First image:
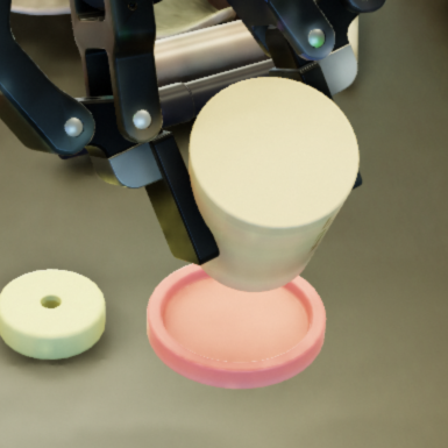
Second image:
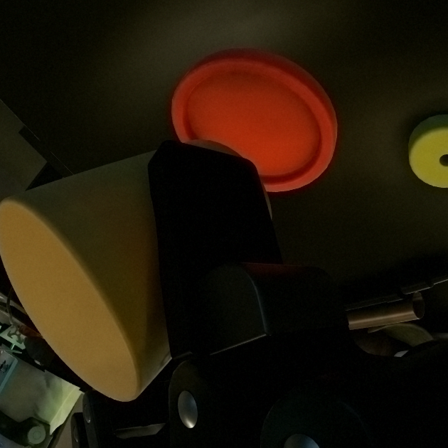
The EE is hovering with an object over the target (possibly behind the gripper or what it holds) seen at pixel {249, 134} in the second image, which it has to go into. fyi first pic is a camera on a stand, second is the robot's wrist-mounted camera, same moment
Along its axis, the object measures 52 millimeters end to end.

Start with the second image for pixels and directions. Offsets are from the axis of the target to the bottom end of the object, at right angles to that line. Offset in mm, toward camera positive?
-3.3 mm
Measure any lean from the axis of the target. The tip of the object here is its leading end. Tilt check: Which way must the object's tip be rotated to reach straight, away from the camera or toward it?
The tip must be rotated 17° toward the camera.
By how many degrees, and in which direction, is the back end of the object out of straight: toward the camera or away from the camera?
17°, toward the camera
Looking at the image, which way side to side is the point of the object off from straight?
Right
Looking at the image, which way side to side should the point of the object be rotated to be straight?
Left
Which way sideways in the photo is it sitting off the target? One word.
left
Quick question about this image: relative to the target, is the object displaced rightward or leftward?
It's displaced leftward.
